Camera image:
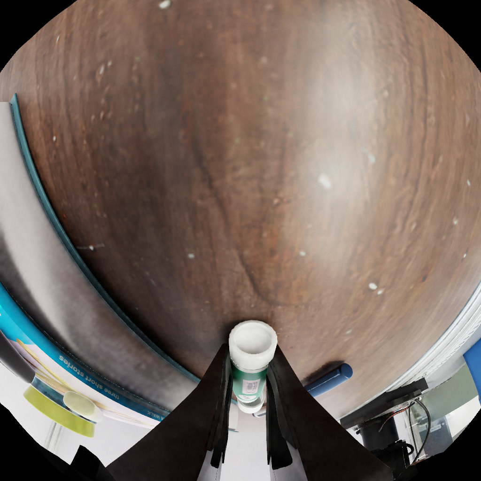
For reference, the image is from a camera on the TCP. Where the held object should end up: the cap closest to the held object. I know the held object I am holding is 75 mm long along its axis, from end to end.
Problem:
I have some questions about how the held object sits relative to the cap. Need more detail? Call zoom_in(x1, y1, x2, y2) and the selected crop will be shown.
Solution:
zoom_in(200, 330, 300, 430)
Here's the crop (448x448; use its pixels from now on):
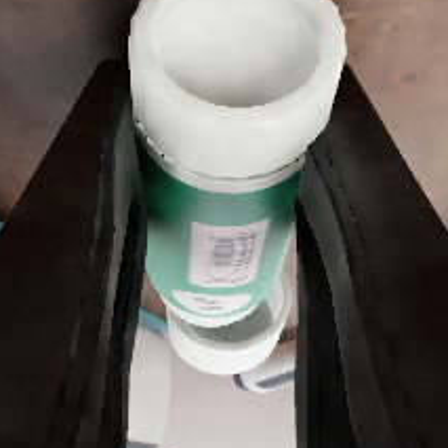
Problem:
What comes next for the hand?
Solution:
Shift the held object 3.0 mm to the right. Then push it straight in.
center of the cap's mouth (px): (229, 294)
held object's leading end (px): (210, 284)
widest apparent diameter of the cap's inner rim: 109 px
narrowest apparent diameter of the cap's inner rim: 93 px
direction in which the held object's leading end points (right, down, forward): [-0.01, 0.87, 0.49]
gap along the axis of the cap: 4.4 mm
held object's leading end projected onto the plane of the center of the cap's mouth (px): (210, 292)
